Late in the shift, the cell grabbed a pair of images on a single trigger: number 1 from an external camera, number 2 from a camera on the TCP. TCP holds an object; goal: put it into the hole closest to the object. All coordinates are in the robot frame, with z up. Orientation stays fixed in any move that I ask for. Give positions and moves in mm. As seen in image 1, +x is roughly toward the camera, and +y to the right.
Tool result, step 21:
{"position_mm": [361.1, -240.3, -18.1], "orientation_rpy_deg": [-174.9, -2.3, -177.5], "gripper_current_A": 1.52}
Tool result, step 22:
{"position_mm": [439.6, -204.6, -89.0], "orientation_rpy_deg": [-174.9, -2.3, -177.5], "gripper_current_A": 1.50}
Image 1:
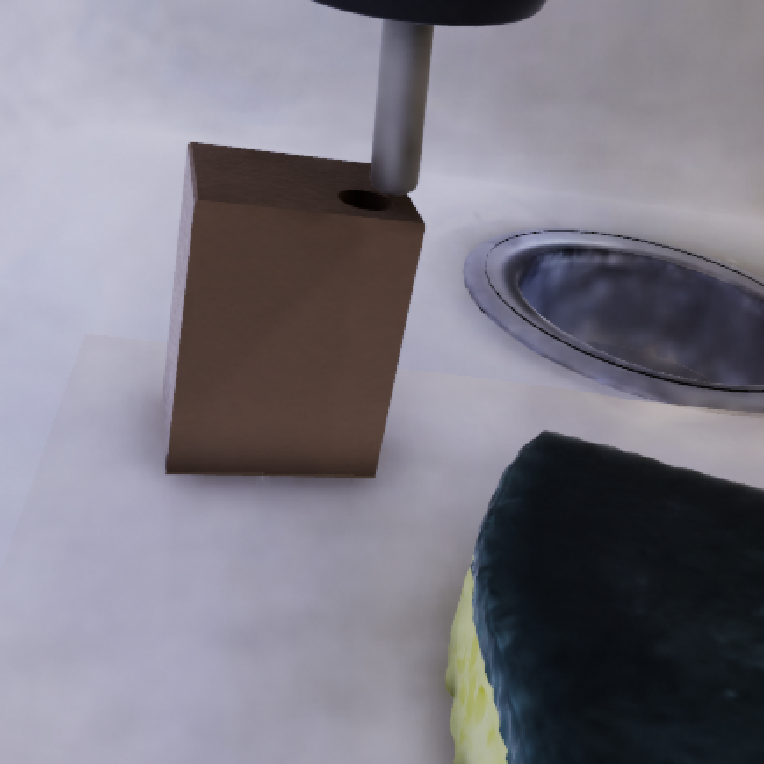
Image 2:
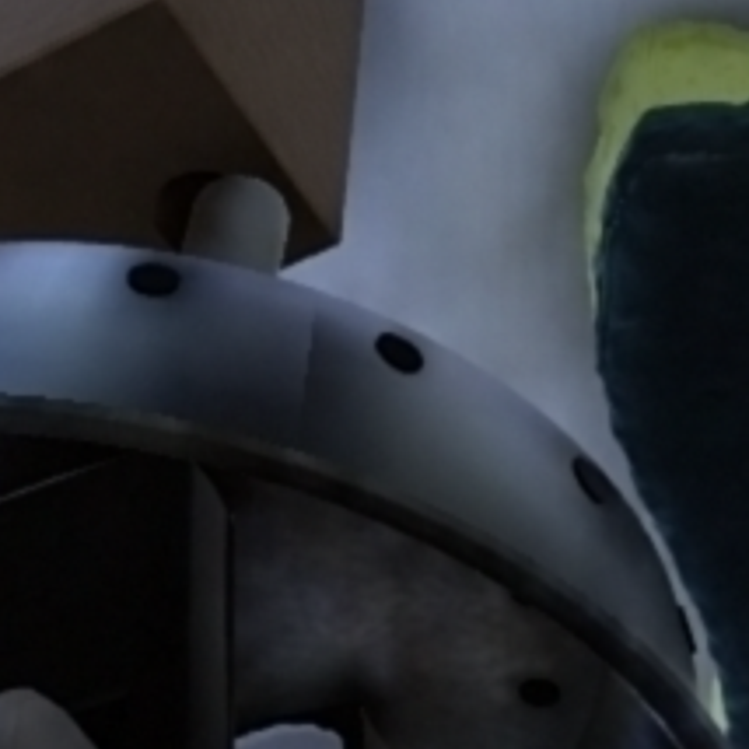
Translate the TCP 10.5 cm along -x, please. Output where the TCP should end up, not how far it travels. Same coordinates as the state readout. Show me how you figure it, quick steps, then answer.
Now at [439.6, -204.6, -89.0]
Move by [-105.0, 0.0, 0.0]
x: 439.6 - 105.0 = 334.6
y: -204.6 + 0.0 = -204.6
z: -89.0 + 0.0 = -89.0
Final answer: [334.6, -204.6, -89.0]
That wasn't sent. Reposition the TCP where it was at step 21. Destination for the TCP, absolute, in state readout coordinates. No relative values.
[361.1, -240.3, -18.1]
